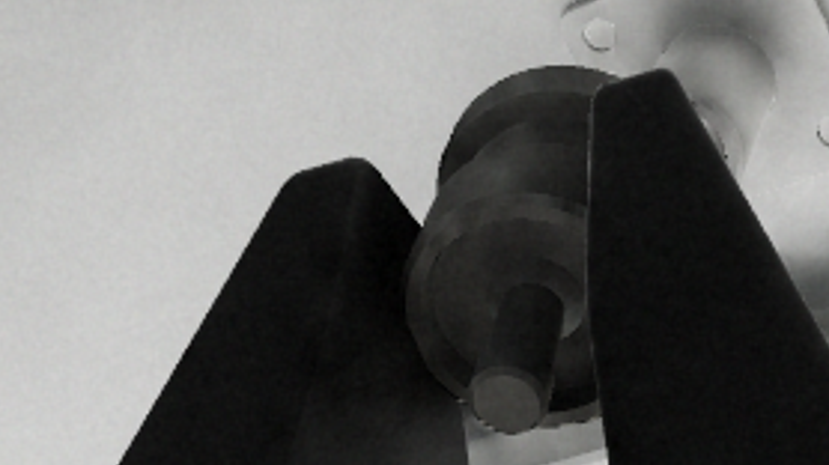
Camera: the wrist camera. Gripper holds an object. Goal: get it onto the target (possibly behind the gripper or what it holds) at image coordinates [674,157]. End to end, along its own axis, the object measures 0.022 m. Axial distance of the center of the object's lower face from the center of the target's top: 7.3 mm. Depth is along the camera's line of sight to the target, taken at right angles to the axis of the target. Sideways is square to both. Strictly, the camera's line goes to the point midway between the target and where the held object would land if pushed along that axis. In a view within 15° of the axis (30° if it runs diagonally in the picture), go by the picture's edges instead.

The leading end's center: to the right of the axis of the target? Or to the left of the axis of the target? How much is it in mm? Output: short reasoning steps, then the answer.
Leading end at (569, 178), target at (674, 157)
Gap along the axis ≈ 7.3 mm
Pushed straight on, it lands at (599, 135)
Its miss has a component of 75.5 px left
Scale that way ≈ 16.42 px/mm
Offset = 75.5 / 16.42 = 4.6 mm
=> 4.6 mm left
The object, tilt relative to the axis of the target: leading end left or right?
Left
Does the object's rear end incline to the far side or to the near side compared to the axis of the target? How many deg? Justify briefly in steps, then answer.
If it were straight, the object would be seen about 26° from end-on
It's seen about 28° from end-on
Its rear end leans 28 - 26 = 2° to the far side, so its leading end points to the near side
=> 2° to the far side
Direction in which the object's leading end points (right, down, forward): [0.19, -0.38, 0.90]
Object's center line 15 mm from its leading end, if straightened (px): (493, 288)
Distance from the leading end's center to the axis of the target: 4.8 mm
